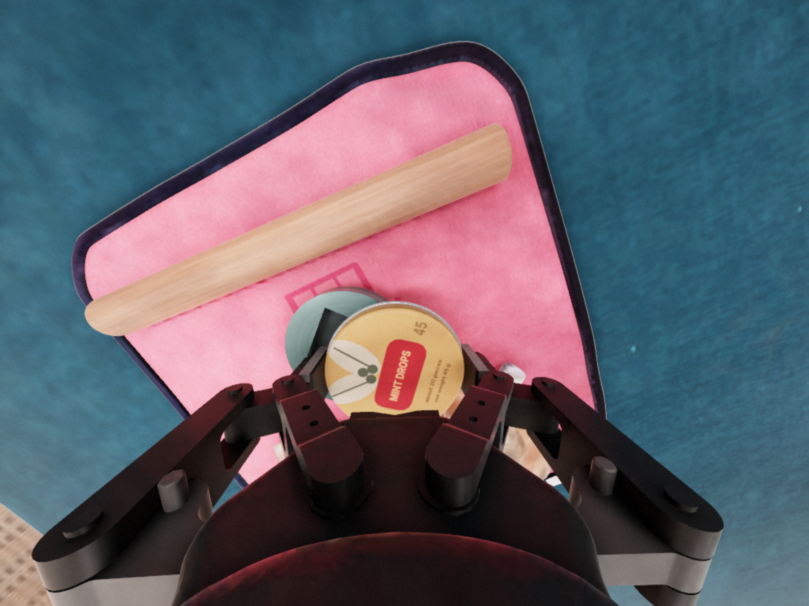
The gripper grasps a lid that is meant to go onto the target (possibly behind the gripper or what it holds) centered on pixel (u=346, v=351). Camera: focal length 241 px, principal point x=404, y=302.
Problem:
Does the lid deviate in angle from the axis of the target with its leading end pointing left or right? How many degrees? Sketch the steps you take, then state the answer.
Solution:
Leading end at x=395, y=366
10 mm back along its center line: x=395, y=376
If it were straight, that would be at x=394, y=376
The difference has a component of 0.9 px right
At about 1.87 px/mm, that's 0.9 / 1.87 = 0.5 mm
Its back end leans asin(0.5 / 10) = 3° that way, so its leading end points left
Final answer: left, 3 degrees
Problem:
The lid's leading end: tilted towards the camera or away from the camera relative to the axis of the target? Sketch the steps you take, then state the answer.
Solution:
Leading end at x=395, y=366
10 mm back along its center line: x=395, y=376
If it were straight, that would be at x=394, y=376
The difference has a component of 0.6 px towards the camera
At about 1.64 px/mm, that's 0.6 / 1.64 = 0.4 mm
Its back end leans asin(0.4 / 10) = 2° that way, so its leading end points away from the camera
Final answer: away
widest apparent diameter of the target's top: 125 px
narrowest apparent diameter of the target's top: 109 px
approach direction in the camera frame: [0.02, -0.29, 0.96]
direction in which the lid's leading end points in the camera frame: [-0.04, -0.27, 0.96]
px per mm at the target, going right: 1.7
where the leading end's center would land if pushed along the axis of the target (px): x=395, y=360
